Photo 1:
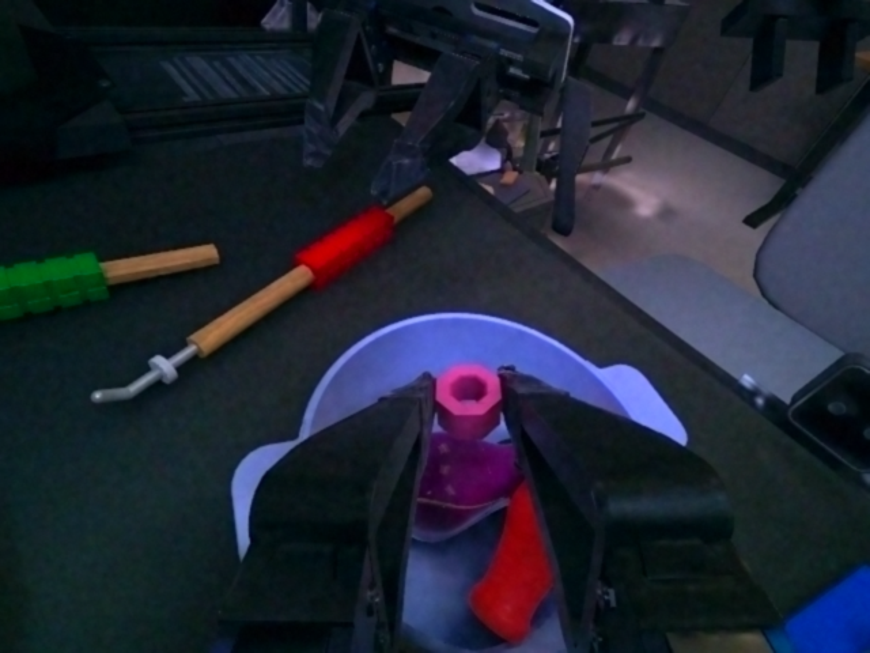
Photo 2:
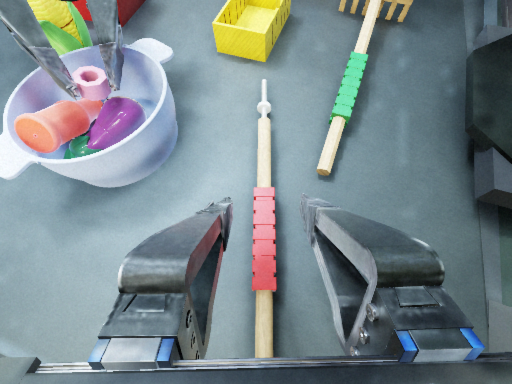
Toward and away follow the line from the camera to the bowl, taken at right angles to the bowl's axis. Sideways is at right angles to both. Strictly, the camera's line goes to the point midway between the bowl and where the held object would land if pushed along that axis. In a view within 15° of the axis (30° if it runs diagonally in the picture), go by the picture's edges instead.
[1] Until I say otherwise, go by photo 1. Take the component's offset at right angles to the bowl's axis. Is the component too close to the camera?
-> No.
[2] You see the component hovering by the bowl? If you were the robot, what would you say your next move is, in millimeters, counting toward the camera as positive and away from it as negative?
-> +2.0 mm
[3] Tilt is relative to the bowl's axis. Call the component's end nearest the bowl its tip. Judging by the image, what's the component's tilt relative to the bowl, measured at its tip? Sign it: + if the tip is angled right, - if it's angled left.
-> 15°
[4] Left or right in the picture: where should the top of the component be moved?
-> Right
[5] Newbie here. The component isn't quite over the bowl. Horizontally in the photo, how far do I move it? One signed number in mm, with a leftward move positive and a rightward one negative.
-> -9.9 mm
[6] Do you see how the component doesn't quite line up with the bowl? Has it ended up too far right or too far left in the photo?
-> It's ended up too far left.
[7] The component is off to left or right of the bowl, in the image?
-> Left
